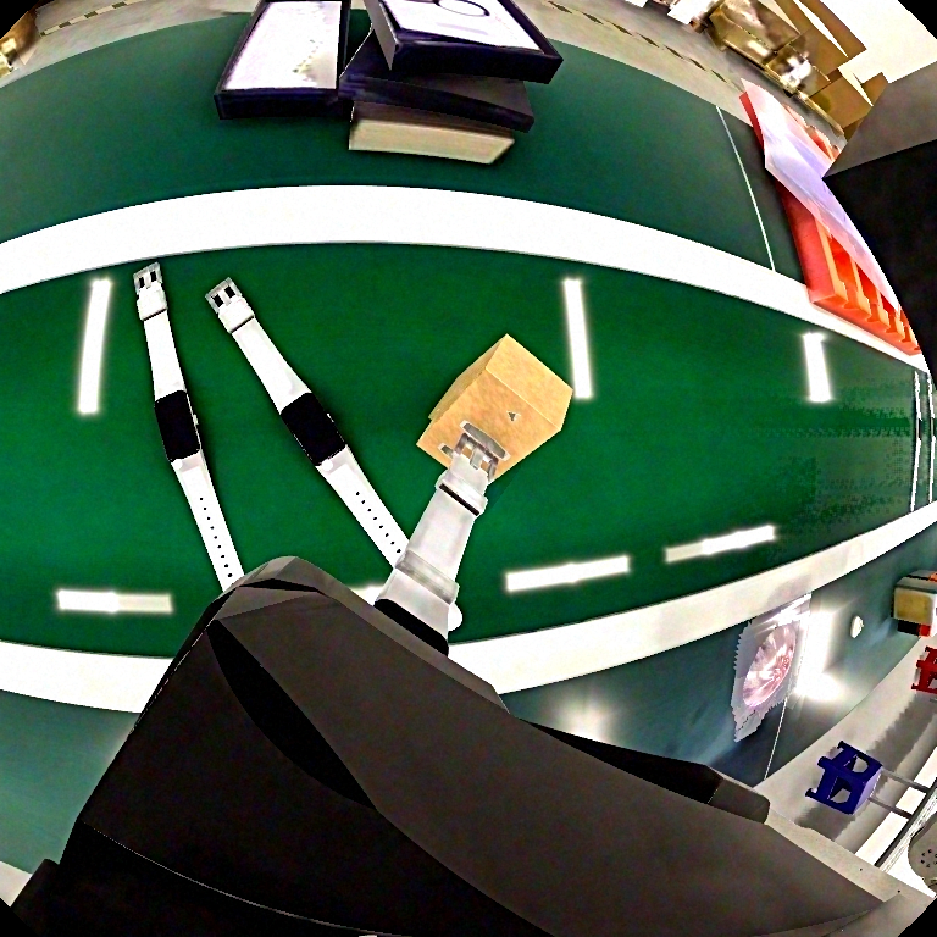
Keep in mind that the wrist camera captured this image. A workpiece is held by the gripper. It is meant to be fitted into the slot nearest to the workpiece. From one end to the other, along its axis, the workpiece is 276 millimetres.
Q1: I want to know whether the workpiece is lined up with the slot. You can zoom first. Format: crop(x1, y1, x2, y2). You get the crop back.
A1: crop(320, 320, 560, 560)
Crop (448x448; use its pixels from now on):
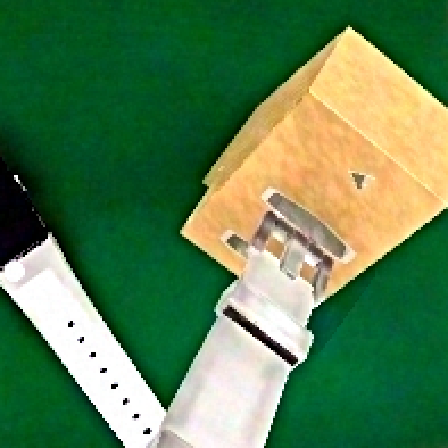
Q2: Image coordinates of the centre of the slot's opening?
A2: (310, 225)
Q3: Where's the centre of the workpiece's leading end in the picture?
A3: (301, 236)
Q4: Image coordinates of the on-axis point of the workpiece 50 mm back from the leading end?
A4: (242, 363)
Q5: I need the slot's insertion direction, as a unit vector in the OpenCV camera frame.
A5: [0.34, -0.67, 0.65]
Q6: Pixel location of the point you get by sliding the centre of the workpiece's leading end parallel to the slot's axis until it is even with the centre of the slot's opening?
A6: (308, 222)
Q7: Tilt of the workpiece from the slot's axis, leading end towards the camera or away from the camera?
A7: away
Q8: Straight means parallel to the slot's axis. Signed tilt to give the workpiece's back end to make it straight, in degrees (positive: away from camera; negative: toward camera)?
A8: +14°
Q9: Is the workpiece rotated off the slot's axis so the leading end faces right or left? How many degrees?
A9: left, 1 degree
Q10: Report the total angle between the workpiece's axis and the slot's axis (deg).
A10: 14 degrees
